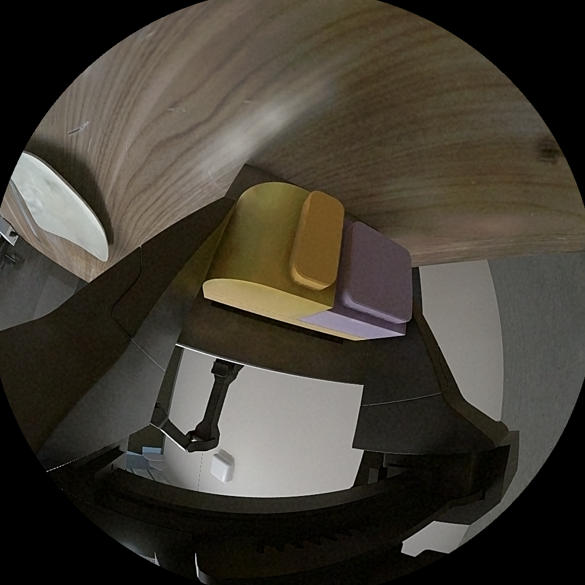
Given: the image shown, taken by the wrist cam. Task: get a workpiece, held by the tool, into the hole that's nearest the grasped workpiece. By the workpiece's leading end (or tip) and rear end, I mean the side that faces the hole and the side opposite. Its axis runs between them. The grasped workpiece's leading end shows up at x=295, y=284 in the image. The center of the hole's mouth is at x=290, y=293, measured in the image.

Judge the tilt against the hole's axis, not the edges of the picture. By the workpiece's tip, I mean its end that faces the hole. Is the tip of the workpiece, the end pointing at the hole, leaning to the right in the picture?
Yes
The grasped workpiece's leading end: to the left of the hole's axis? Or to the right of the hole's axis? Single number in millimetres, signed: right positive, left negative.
-3.0
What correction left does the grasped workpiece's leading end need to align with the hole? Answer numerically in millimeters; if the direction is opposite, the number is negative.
-3.0
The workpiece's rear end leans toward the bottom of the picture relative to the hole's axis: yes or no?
yes
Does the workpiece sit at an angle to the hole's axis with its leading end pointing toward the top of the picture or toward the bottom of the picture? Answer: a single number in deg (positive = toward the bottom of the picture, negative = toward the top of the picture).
-3
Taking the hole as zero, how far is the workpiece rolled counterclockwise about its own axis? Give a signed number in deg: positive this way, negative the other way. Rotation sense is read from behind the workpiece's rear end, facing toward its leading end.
0
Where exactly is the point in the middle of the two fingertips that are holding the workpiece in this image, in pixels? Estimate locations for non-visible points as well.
x=312, y=243
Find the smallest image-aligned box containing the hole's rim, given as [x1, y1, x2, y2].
[209, 238, 348, 344]
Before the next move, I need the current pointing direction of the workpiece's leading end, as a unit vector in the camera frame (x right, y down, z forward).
[-0.36, 0.24, 0.90]
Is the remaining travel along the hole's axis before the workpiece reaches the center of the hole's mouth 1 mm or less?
no
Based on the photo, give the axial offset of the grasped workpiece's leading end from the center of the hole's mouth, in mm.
12.3 mm
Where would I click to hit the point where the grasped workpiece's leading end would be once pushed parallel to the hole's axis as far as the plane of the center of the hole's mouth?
x=284, y=293
